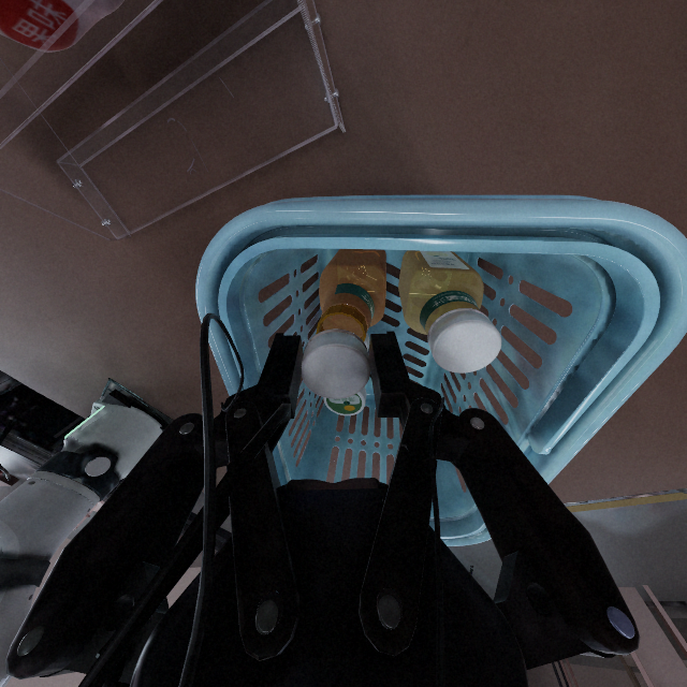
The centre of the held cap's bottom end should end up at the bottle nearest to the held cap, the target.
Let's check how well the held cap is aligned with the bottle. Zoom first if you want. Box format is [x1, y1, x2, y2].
[270, 280, 400, 410]
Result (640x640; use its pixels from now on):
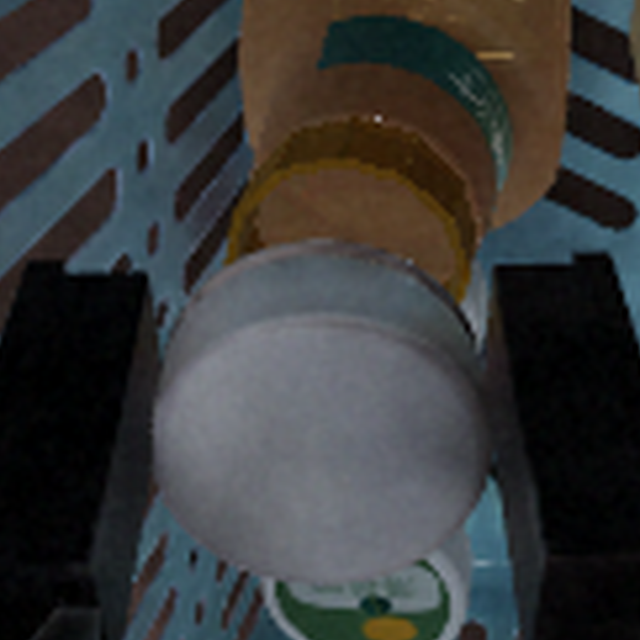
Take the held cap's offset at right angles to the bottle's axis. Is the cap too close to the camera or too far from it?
Too far
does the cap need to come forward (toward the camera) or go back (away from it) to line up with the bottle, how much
forward, 6 mm
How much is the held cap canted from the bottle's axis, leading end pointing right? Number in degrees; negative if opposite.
-9
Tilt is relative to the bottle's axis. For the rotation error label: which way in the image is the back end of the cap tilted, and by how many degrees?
Right, 9°
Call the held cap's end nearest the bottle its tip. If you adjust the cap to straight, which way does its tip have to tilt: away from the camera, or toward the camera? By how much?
Toward the camera, 4 degrees
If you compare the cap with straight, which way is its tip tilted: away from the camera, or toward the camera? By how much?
Away from the camera, 4 degrees
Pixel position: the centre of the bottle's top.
(345, 271)
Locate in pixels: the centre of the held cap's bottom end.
(323, 378)
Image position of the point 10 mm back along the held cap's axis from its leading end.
(322, 427)
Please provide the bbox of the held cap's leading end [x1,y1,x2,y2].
[165, 237, 480, 499]
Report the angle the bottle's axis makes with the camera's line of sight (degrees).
32
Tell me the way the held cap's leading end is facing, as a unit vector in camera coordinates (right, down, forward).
[-0.02, -0.52, 0.86]
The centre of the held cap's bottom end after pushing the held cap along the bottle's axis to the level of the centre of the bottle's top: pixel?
(343, 308)
